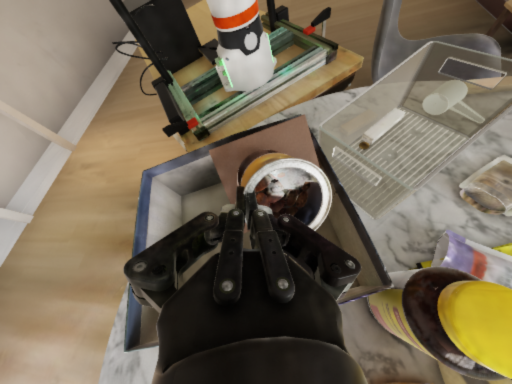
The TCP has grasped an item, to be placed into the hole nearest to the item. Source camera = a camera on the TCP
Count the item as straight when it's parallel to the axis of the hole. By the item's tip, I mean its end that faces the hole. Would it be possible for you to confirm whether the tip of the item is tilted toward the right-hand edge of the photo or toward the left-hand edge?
It is tilted toward the left-hand edge.

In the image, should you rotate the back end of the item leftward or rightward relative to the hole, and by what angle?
Leftward, 5°

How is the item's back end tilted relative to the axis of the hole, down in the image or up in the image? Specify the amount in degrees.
Down, 6 deg

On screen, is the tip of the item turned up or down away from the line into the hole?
up

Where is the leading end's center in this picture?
(274, 186)

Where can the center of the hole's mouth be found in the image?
(266, 179)

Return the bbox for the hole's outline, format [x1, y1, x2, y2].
[237, 149, 296, 208]

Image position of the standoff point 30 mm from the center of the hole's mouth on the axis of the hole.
(269, 182)

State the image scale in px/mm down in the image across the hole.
0.7

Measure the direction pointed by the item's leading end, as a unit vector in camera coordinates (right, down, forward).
[-0.14, -0.31, 0.94]

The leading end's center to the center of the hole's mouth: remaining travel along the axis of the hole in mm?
Hard to tell when looking along the axis: probably 27 to 54 mm. A look from the side would settle it.

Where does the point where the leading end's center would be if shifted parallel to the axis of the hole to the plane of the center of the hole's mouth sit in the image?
(270, 182)
